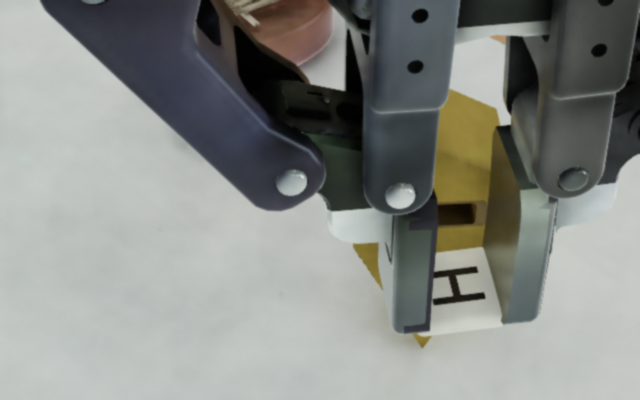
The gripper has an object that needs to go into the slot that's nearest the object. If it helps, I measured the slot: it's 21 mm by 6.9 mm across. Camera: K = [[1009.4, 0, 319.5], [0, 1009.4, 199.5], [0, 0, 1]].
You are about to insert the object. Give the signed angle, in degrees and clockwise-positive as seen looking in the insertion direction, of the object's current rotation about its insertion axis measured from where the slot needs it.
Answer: -2°
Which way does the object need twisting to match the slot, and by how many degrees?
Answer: Clockwise, 2°
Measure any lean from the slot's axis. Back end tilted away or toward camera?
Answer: away
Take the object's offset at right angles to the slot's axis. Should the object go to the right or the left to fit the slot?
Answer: It should go to the left.
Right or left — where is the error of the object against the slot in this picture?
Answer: Right
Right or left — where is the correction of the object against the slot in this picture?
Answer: Left
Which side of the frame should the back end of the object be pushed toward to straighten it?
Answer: Left
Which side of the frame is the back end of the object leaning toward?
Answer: Right
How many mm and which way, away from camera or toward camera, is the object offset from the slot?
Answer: 3 mm toward the camera.
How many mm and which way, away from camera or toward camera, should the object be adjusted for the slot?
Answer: 3 mm away from the camera.
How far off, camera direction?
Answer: 3 mm too close to the camera.
